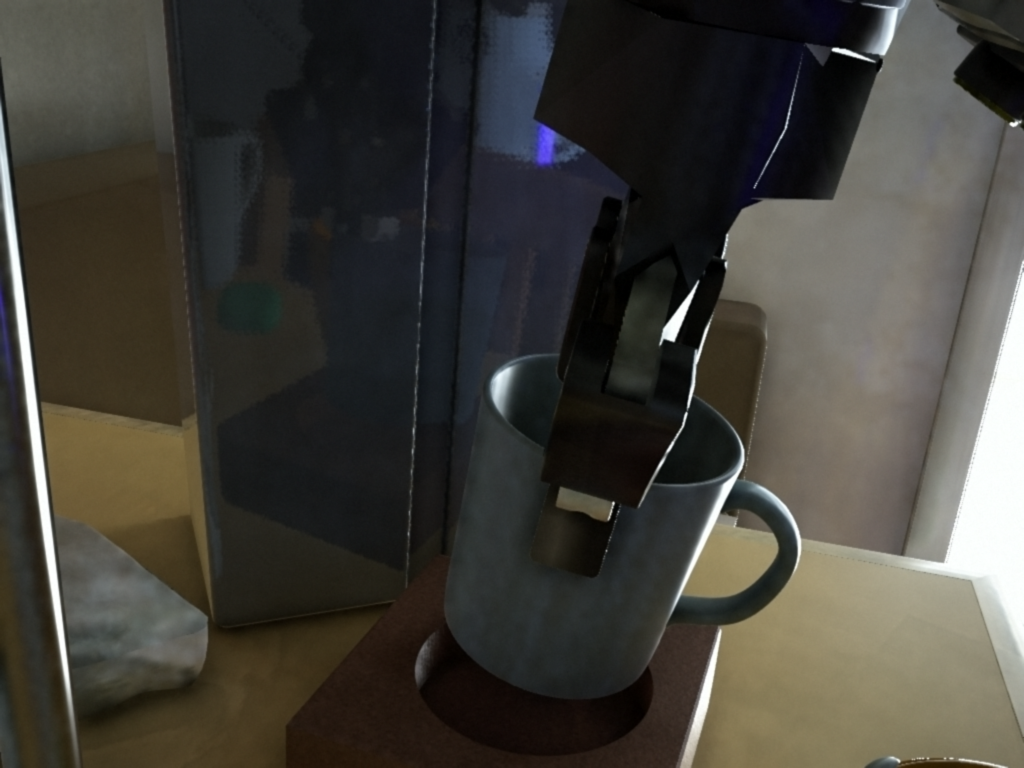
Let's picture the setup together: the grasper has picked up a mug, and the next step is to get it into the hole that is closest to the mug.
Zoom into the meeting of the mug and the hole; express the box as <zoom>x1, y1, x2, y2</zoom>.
<zoom>400, 328, 840, 768</zoom>
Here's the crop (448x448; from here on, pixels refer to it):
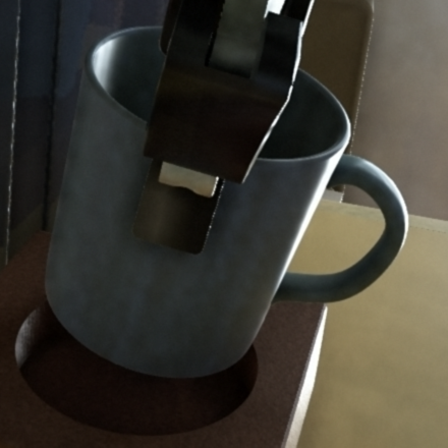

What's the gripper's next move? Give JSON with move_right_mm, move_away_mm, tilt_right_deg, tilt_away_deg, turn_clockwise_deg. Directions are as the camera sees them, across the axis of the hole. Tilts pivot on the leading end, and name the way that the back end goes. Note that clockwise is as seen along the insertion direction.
{"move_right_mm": -2.9, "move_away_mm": -13.9, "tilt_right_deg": -10, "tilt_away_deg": 4, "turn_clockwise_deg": 0}
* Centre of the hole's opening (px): (136, 349)
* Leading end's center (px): (149, 300)
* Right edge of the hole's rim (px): (258, 363)
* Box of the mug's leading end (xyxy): [45, 234, 253, 379]
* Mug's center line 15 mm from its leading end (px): (160, 267)
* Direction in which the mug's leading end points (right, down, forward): [-0.23, 0.88, 0.42]
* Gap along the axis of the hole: 11.7 mm
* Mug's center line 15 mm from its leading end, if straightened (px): (153, 264)
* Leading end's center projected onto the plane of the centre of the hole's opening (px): (147, 327)
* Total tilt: 10.4°
